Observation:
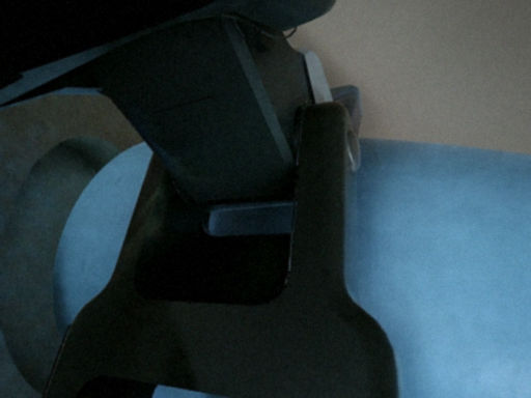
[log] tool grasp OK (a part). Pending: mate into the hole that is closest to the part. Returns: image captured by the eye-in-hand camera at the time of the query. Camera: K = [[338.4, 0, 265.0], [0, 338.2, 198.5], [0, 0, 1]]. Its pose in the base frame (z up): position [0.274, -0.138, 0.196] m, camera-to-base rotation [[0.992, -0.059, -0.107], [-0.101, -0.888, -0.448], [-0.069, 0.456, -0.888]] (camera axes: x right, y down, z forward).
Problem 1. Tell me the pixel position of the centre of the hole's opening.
(106, 260)
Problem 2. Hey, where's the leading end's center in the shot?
(179, 260)
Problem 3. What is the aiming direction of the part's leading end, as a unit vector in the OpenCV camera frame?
[-0.85, -0.03, 0.52]
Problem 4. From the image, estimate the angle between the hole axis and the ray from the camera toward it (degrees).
59
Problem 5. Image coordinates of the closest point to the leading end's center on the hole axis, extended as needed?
(175, 257)
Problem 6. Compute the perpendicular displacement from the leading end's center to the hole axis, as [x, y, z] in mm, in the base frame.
[0.0, 2.5, 1.6]
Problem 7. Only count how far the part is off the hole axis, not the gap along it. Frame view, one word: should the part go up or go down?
up
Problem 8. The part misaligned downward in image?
Yes
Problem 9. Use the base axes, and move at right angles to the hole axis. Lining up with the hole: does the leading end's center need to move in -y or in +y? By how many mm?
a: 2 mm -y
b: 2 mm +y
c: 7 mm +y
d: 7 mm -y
b
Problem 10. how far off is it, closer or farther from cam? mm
farther, 3 mm
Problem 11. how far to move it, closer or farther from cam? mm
closer, 3 mm
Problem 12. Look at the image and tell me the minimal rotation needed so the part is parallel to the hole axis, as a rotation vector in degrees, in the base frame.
[0, 25, -7]
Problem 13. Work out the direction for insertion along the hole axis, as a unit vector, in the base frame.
[-1.00, 0.00, 0.00]
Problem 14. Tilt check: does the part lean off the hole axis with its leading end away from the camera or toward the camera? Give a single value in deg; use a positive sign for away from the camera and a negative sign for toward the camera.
24
